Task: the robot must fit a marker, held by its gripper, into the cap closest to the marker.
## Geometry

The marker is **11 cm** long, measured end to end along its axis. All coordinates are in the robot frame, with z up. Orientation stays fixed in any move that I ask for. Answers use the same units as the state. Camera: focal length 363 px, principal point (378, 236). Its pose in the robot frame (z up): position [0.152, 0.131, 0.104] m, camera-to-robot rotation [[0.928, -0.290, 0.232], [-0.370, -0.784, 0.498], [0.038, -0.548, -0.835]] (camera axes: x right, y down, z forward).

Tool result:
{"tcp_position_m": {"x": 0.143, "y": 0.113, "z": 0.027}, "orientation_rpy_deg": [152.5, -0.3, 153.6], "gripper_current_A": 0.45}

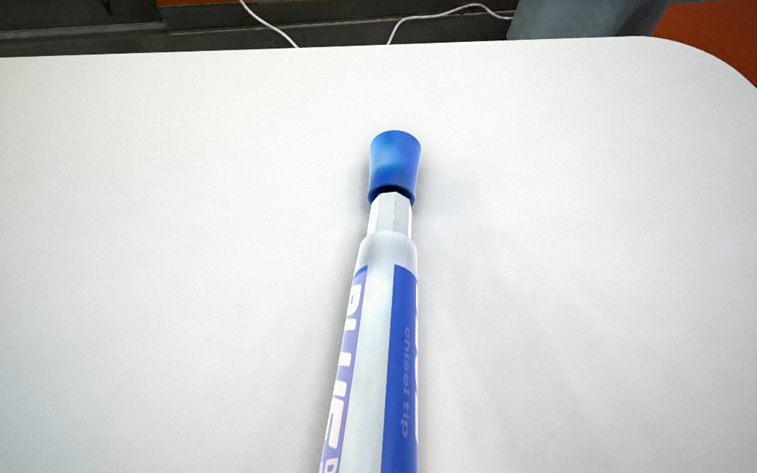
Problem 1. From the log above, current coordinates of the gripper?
{"x": 0.143, "y": 0.113, "z": 0.027}

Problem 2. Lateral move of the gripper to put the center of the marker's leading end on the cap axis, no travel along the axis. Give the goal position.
{"x": 0.143, "y": 0.113, "z": 0.024}
